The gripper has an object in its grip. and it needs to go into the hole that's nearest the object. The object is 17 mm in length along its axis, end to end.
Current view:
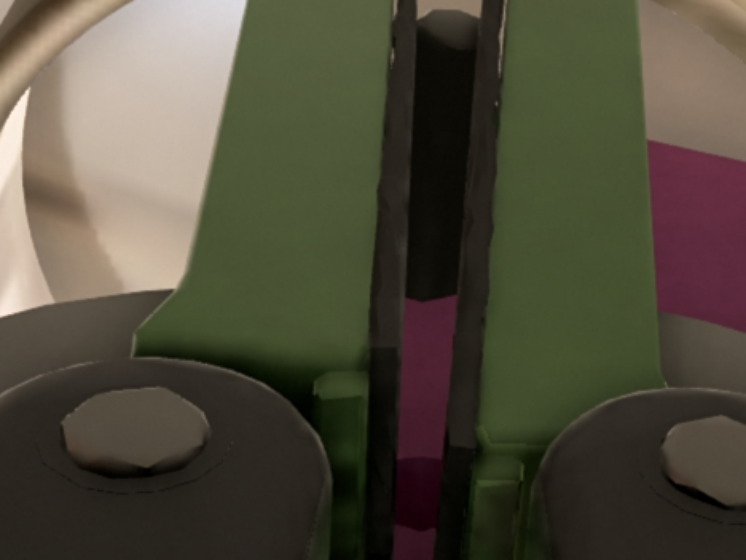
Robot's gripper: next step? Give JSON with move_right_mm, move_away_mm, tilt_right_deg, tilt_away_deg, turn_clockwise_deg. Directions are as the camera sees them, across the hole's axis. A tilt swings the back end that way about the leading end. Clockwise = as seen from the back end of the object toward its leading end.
{"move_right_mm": 0.1, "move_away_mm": -3.9, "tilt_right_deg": -6, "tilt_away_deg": 0, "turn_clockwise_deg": 0}

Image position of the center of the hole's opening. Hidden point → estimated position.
(420, 489)

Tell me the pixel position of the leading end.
(421, 276)

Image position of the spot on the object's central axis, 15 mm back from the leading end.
(453, 52)

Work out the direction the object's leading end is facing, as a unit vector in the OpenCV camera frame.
[-0.17, 0.80, 0.58]

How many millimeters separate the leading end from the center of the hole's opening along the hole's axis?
13.6 mm

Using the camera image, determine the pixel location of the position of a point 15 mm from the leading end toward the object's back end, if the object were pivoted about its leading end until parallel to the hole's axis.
(424, 50)

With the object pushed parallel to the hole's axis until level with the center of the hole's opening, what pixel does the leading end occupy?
(419, 448)
